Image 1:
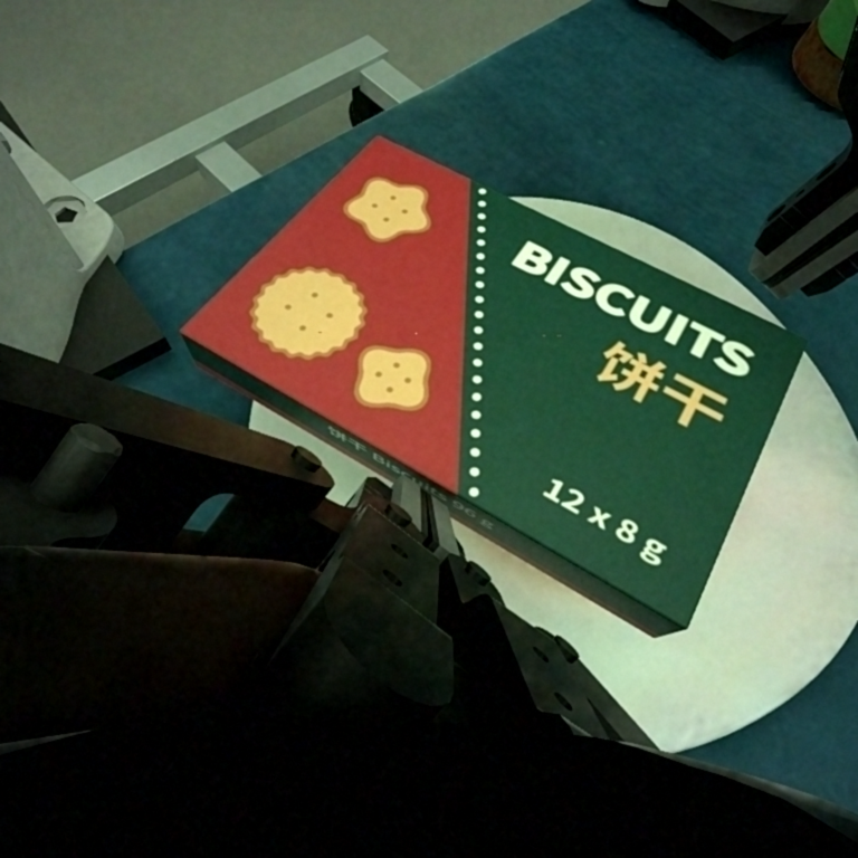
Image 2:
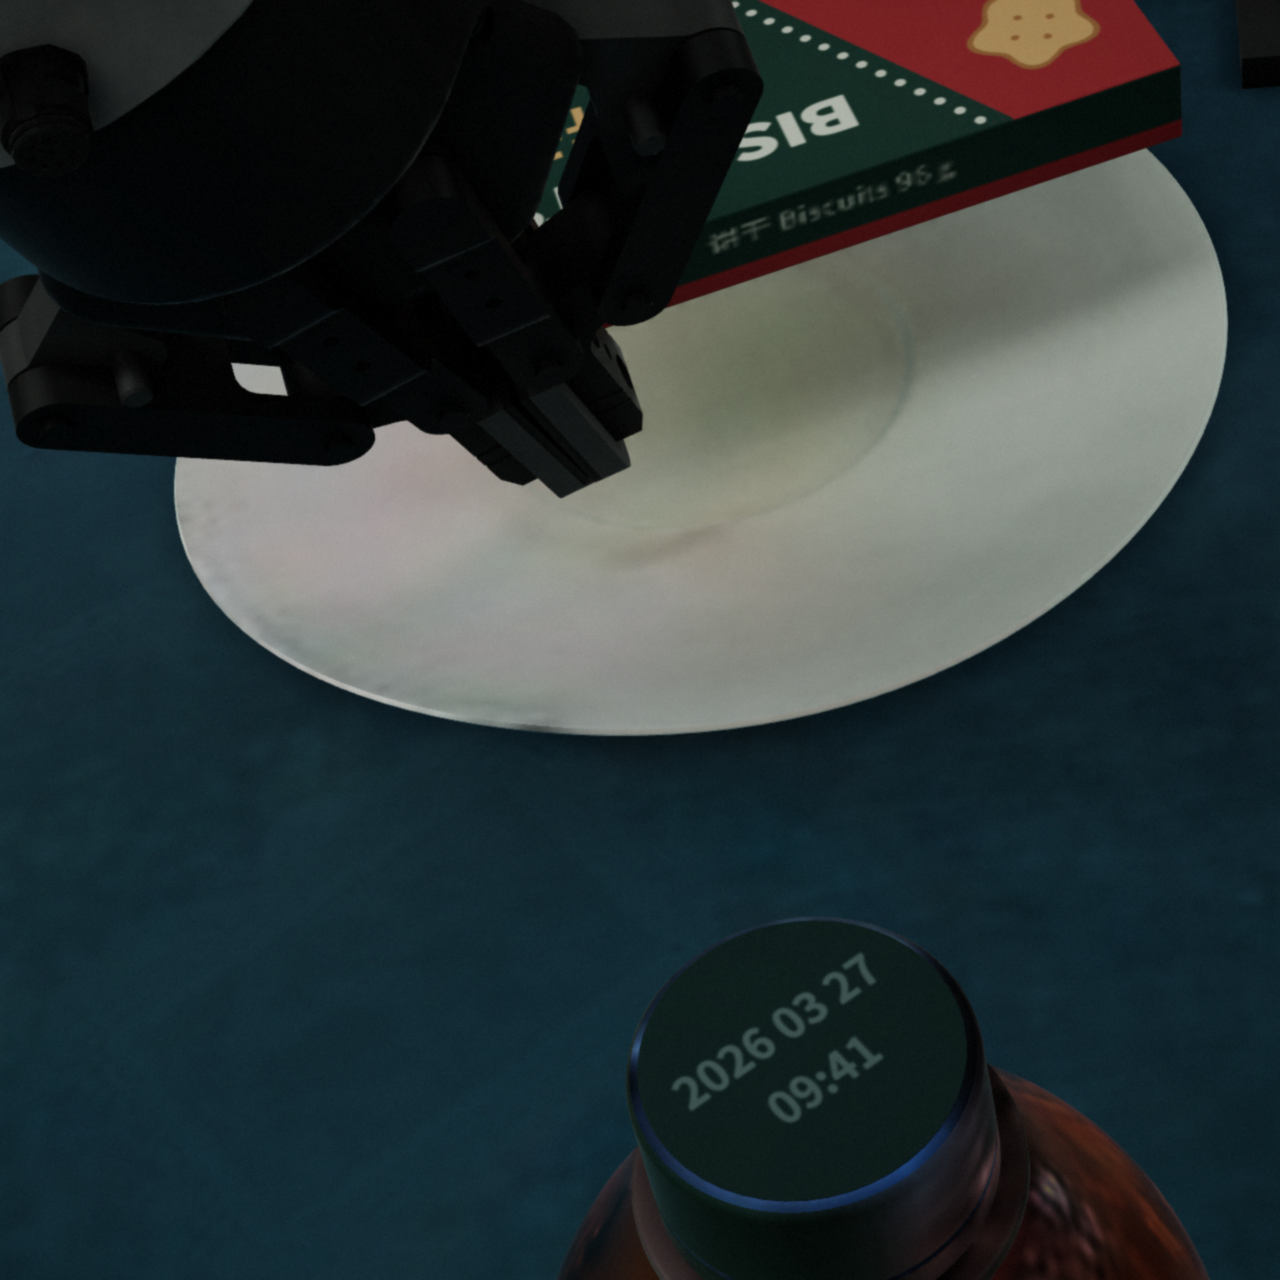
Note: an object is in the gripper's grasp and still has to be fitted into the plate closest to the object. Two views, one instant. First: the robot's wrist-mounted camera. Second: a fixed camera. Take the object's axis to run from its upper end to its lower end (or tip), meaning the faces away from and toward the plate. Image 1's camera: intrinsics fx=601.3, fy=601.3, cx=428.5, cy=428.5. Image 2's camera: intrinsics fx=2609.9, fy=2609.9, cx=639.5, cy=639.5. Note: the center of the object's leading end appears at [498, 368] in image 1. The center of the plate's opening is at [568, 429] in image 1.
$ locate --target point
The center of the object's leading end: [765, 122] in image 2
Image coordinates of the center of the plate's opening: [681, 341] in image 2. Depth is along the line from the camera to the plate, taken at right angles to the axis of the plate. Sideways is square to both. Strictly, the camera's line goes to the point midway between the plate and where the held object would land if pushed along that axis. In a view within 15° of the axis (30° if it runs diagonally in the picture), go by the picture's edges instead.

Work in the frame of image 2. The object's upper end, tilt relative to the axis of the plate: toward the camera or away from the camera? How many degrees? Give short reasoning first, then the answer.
Lower end at [765, 122]
10 mm back along its center line: [758, 81]
If it were straight, that would be at [757, 80]
The difference has a component of 0.3 px toward the camera
At about 2.94 px/mm, that's 0.3 / 2.94 = 0.1 mm
Its upper end leans asin(0.1 / 10) = 1° that way, so its lower end points away from the camera
=> toward, 1°
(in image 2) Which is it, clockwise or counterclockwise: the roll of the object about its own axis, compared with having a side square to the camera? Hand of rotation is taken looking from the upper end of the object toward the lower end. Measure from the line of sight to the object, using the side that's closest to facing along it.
counterclockwise
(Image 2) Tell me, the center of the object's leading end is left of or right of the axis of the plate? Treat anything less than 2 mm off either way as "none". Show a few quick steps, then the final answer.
Lower end at [765, 122], plate at [681, 341]
Gap along the axis ≈ 35.4 mm
Pushed straight in, it lands at [789, 259]
Its miss has a component of 121.6 px right
Scale that way ≈ 4.83 px/mm
Offset = 121.6 / 4.83 = 25.2 mm
=> right
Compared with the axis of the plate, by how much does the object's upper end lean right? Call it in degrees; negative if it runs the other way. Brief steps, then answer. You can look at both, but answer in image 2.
Lower end at [765, 122]
10 mm back along its center line: [758, 81]
If it were straight, that would be at [757, 80]
The difference has a component of 0.3 px right
At about 5.09 px/mm, that's 0.3 / 5.09 = 0.1 mm
Its upper end leans asin(0.1 / 10) = 1° that way, so its lower end points left
=> +1
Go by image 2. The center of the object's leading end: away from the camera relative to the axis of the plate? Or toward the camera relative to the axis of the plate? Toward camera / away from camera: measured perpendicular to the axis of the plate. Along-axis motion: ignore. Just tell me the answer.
away
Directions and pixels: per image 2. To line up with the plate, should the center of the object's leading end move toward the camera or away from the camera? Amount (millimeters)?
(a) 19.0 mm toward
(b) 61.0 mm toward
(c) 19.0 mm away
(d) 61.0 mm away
a
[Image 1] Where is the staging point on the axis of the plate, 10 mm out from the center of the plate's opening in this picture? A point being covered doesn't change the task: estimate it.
[577, 416]
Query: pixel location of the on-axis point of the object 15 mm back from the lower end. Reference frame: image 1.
[509, 339]
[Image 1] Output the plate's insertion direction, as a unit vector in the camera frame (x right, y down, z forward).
[-0.09, 0.42, 0.90]
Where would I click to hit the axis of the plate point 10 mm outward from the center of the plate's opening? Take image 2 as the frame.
[673, 304]
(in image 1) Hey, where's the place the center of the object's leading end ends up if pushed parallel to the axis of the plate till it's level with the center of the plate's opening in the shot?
[478, 421]
